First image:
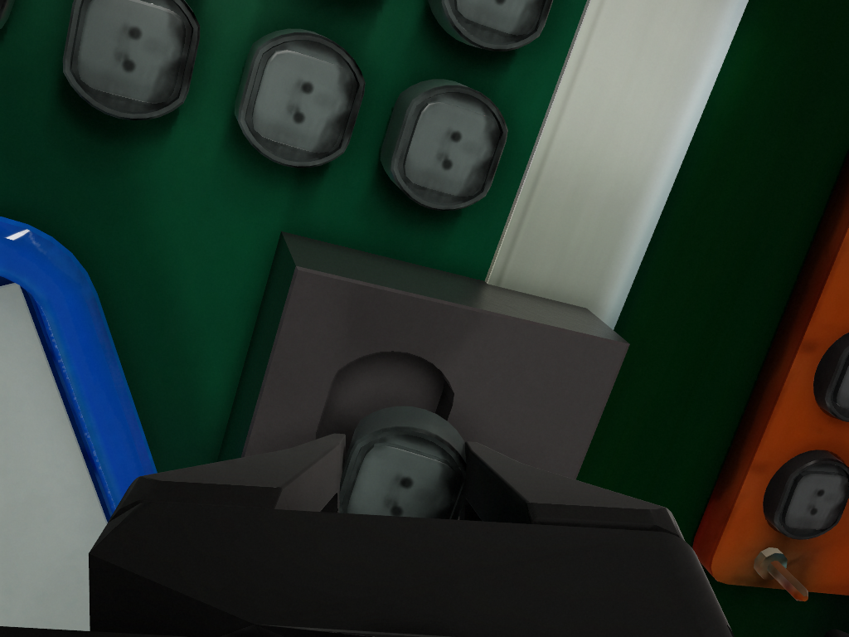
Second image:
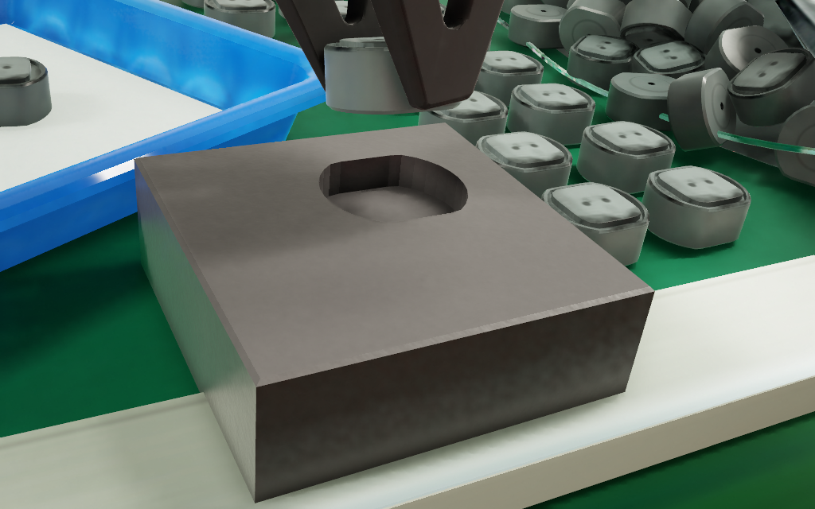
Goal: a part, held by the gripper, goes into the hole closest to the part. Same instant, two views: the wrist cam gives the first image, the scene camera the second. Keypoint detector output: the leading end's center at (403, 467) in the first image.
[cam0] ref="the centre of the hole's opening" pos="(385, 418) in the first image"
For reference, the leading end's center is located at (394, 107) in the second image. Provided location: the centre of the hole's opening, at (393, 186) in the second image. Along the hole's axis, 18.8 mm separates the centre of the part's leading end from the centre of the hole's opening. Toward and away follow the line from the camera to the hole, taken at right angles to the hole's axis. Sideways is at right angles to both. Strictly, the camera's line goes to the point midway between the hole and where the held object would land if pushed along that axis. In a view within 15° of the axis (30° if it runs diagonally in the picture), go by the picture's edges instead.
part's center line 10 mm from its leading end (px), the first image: (402, 488)
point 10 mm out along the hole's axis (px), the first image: (395, 439)
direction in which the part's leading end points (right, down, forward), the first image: [0.01, -0.26, 0.97]
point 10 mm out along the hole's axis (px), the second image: (397, 144)
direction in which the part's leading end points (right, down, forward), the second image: [0.01, 0.96, 0.29]
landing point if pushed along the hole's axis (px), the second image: (386, 188)
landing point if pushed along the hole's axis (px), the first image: (384, 426)
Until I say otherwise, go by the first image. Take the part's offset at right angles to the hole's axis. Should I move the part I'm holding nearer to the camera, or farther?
I should move it nearer.
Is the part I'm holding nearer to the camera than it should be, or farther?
It's farther than it should be.
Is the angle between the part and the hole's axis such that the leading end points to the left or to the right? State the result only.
right
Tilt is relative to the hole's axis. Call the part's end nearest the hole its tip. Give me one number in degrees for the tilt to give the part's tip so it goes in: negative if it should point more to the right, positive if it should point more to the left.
+11.5°
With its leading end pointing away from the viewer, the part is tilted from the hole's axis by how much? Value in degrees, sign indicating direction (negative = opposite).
11.2
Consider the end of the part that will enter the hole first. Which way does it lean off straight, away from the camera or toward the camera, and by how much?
Away from the camera, 11.2°
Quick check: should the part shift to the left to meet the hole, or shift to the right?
It should shift to the right.
